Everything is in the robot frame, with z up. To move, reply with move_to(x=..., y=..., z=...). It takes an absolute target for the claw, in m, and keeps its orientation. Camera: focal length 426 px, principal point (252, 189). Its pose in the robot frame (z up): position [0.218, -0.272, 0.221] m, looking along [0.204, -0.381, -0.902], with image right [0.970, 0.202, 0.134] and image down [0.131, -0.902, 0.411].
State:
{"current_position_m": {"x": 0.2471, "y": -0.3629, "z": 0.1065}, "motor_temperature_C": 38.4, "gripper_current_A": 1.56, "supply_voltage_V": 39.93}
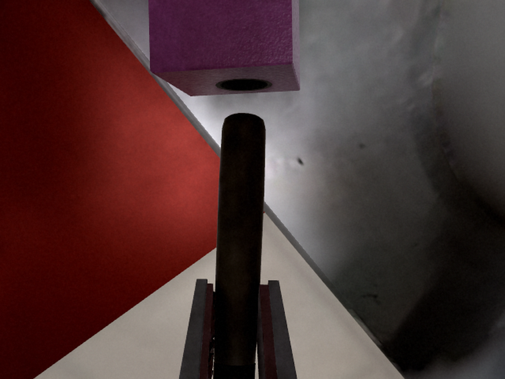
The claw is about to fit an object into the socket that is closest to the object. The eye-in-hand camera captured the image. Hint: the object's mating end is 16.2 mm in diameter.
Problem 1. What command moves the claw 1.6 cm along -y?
move_to(x=0.2471, y=-0.3789, z=0.1065)

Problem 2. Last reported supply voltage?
39.93 V
